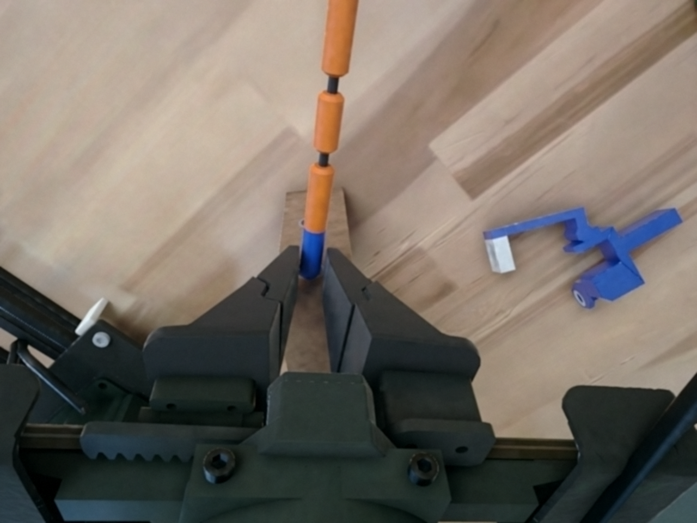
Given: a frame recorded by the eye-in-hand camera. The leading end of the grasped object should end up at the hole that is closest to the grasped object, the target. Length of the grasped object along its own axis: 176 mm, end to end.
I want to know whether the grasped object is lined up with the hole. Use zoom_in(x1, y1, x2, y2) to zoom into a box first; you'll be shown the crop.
zoom_in(250, 200, 370, 320)
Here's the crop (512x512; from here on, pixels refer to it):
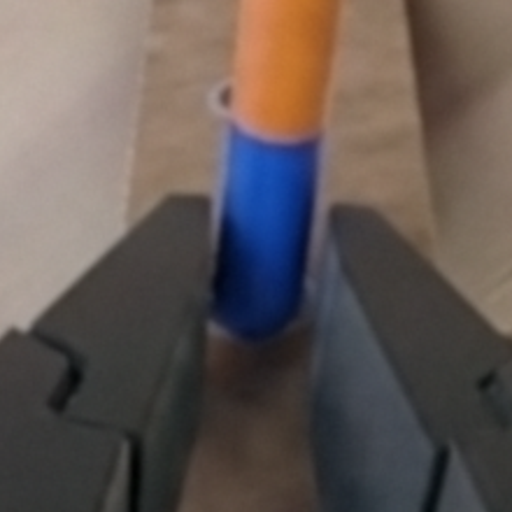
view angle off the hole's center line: 59 degrees

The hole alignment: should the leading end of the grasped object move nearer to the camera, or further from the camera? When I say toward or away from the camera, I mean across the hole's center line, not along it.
further

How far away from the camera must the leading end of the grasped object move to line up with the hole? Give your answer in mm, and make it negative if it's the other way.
+7
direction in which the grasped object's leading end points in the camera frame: [-0.14, 0.78, 0.61]
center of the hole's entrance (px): (259, 303)
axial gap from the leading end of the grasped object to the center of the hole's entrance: 1 mm
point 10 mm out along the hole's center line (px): (245, 210)
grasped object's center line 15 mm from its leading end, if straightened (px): (229, 187)

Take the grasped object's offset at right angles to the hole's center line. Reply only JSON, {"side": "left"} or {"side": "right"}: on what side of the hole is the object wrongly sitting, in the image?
{"side": "left"}

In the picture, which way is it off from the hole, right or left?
left
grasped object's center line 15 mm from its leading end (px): (268, 199)

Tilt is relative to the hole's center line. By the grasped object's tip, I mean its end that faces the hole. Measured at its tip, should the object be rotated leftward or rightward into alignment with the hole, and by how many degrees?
Rightward, 12°

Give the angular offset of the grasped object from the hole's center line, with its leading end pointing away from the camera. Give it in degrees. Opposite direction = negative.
+9

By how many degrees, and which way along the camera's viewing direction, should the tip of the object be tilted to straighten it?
9° toward the camera
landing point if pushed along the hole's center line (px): (253, 344)
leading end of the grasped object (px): (251, 333)
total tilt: 15 degrees
